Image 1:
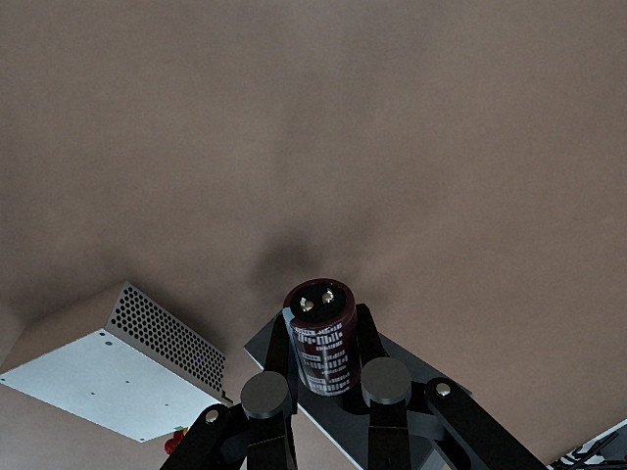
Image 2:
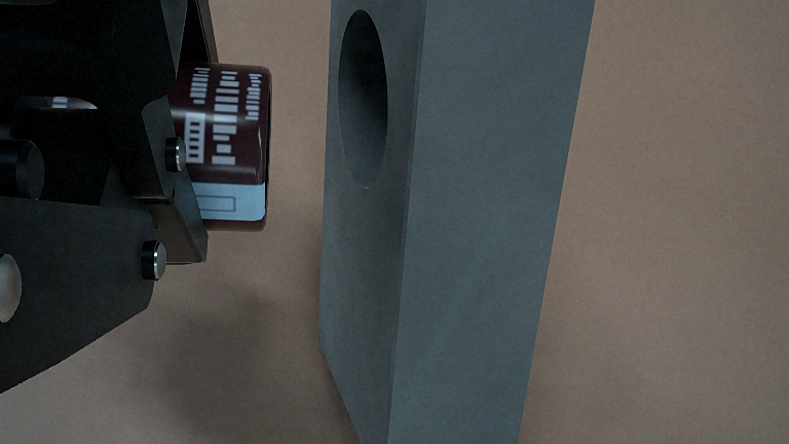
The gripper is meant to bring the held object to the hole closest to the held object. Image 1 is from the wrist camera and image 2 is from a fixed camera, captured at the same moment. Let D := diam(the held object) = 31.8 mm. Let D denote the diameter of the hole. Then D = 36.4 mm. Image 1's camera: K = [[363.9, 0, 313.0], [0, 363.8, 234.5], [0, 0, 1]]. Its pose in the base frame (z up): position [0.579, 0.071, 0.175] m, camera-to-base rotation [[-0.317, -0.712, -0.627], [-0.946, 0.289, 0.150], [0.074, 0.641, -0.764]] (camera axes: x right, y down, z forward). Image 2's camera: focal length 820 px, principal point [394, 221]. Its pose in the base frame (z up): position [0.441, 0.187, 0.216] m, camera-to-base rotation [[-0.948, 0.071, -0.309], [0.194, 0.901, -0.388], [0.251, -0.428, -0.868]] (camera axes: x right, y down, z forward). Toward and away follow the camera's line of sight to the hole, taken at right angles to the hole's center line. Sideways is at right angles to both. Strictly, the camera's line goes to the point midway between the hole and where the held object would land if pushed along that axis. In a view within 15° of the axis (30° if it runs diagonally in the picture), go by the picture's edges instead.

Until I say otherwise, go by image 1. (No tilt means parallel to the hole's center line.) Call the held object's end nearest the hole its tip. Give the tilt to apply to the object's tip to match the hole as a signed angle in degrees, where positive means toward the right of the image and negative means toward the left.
+12°
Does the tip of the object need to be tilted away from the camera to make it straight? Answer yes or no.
yes
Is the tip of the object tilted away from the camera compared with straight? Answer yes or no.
no
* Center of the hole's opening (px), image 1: [362, 379]
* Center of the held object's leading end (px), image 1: [330, 367]
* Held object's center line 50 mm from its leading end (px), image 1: [316, 294]
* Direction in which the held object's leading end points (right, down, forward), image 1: [0.15, 0.82, 0.55]
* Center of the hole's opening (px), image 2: [360, 100]
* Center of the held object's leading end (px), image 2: [268, 150]
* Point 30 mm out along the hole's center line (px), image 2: [212, 104]
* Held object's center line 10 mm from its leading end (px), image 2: [215, 147]
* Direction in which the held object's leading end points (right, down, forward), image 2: [0.99, 0.04, 0.13]
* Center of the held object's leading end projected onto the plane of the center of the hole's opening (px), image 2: [371, 145]
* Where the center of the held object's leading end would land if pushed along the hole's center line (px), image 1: [341, 386]
